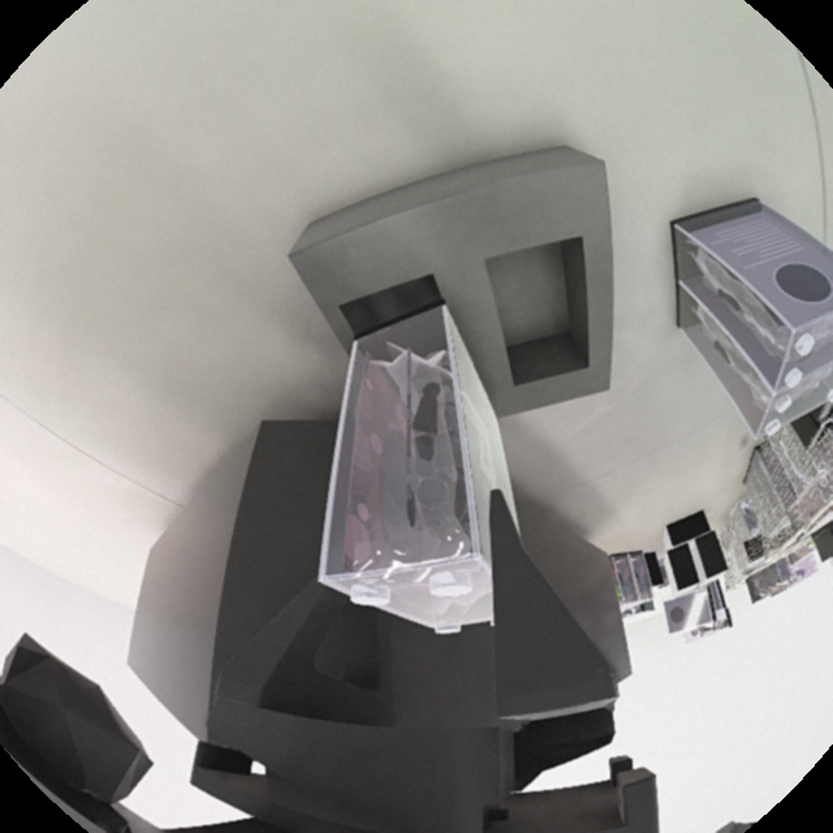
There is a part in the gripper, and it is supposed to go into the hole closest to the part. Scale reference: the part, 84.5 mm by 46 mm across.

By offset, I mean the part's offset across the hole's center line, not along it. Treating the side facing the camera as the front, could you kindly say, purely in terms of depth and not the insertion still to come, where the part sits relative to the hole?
Behind it
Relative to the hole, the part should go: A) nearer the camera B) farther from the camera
A
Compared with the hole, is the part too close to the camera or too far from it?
Too far
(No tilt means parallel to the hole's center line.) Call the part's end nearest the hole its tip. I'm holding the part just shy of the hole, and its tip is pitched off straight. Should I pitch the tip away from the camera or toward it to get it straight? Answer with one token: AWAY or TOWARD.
TOWARD
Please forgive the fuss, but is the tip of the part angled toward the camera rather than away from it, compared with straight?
No
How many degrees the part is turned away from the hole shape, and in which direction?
5.0° counterclockwise
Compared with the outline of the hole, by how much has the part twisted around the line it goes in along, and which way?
Anticlockwise, 5.0°.
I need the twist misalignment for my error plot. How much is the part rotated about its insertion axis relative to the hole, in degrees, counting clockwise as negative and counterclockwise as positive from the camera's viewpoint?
5.0°
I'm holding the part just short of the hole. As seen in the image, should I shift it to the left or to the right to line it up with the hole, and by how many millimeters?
To the left, 9 mm
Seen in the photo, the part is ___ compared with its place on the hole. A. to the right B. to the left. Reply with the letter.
A
